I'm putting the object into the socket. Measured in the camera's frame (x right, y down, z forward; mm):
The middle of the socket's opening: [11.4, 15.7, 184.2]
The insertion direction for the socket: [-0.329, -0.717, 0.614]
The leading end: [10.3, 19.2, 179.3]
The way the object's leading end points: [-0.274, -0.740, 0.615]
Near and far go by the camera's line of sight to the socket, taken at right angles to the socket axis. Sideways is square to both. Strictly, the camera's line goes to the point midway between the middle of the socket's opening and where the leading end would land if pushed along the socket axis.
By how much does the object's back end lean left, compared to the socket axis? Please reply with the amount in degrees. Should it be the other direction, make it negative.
+3
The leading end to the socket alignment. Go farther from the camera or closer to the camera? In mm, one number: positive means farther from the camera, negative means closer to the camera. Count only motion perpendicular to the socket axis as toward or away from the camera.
+2.2
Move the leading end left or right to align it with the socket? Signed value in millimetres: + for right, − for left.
+2.4
